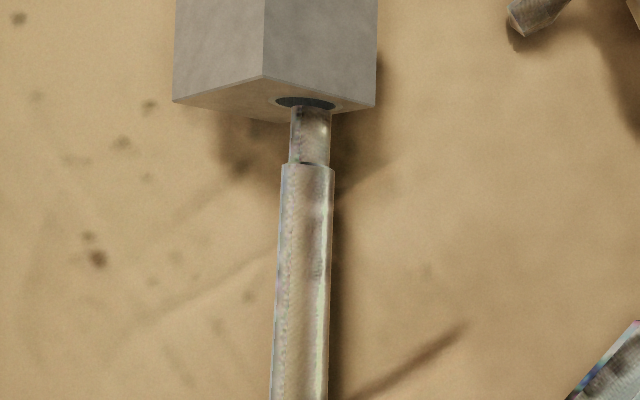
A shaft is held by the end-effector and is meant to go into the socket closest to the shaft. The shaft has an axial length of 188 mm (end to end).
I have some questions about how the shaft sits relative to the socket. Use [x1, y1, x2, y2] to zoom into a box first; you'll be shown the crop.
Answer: [150, 50, 470, 370]
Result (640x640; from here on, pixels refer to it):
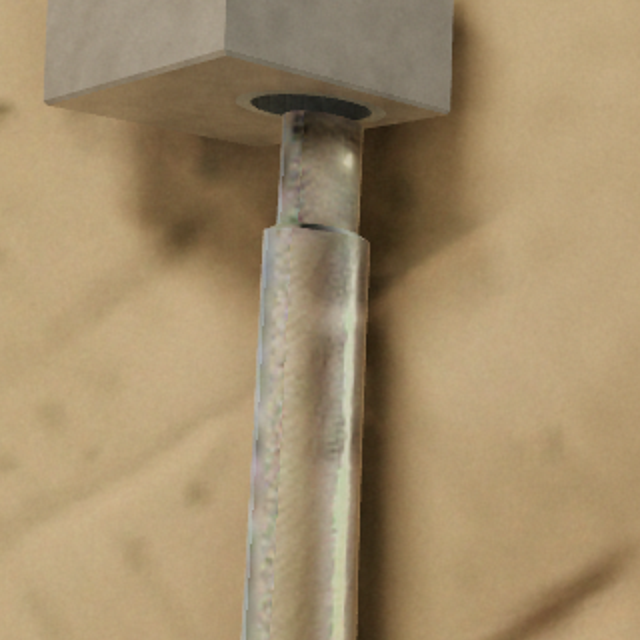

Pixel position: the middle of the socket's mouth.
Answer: (312, 108)

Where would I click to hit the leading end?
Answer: (323, 120)

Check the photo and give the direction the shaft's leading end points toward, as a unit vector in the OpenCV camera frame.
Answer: [0.04, -1.00, 0.06]

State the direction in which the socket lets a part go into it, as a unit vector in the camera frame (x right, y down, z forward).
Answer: [0.03, -1.00, 0.04]

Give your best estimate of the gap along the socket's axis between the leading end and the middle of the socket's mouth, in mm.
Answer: 2

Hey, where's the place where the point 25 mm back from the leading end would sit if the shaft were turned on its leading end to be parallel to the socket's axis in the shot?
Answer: (317, 301)

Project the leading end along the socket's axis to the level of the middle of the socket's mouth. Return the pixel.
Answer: (324, 108)

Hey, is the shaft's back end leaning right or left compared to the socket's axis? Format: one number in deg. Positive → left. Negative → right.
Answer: 1

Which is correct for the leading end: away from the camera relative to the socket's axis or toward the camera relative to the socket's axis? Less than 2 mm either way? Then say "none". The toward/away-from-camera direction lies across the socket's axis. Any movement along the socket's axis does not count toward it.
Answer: none

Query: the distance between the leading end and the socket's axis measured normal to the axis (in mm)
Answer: 2
